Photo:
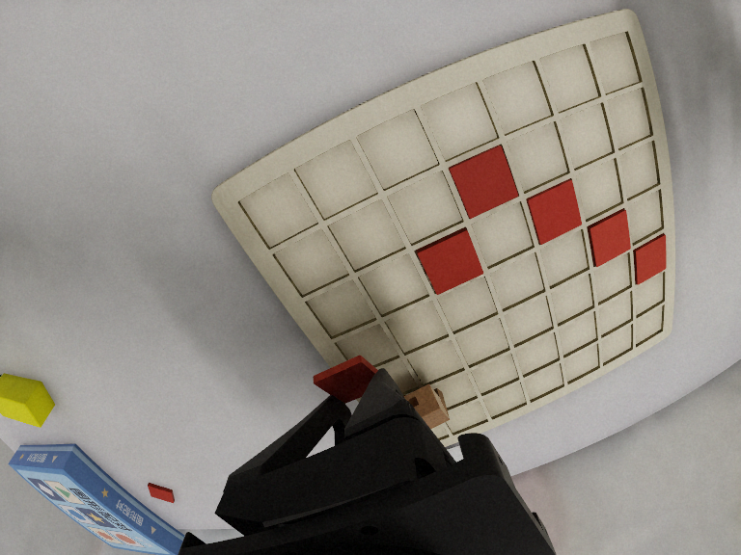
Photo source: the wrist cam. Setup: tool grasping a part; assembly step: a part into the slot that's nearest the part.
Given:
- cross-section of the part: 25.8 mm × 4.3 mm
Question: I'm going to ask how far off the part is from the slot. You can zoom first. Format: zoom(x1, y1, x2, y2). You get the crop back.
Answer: zoom(310, 330, 450, 470)
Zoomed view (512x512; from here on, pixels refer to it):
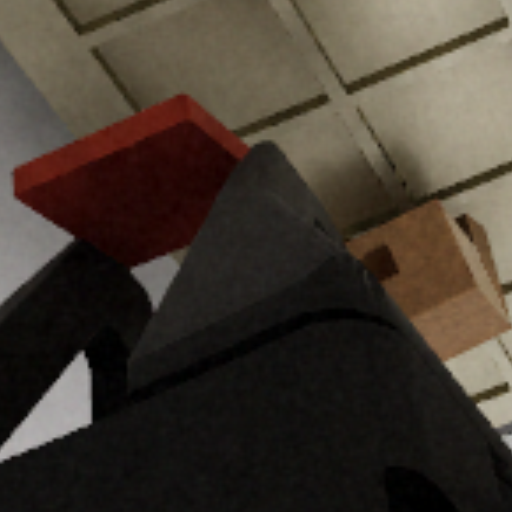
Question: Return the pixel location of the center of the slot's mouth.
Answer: (312, 296)
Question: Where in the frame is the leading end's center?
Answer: (204, 225)
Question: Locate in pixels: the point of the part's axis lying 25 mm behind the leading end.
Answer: (99, 148)
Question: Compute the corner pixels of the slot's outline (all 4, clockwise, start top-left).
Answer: (227, 318), (386, 242), (399, 273), (238, 348)
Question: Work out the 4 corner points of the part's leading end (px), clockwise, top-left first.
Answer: (122, 245), (286, 176), (292, 204), (126, 272)
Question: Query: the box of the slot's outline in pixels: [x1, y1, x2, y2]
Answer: [227, 242, 399, 348]
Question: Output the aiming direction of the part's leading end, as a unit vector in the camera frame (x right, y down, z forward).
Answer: [0.50, 0.59, 0.63]
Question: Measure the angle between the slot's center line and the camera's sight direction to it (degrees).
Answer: 26 degrees
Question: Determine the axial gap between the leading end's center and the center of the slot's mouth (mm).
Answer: 28 mm
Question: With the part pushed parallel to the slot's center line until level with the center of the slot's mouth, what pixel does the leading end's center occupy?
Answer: (280, 286)
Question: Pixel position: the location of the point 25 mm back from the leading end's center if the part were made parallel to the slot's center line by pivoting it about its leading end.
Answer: (120, 156)
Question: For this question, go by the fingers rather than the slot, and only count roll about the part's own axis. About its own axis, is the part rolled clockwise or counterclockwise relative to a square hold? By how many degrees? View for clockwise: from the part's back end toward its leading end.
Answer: Clockwise, 6 degrees
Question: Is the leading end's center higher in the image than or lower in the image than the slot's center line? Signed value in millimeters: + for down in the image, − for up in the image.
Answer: -2
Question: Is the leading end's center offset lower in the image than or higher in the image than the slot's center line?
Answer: Higher
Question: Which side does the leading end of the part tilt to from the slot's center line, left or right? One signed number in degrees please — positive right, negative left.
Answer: 7
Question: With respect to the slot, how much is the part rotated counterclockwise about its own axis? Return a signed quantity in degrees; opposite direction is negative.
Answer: -7
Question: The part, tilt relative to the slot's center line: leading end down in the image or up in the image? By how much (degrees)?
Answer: Down, 4 degrees
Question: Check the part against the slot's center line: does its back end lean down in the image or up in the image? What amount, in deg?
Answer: Up, 4 degrees
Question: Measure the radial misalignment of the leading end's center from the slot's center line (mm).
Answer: 6 mm
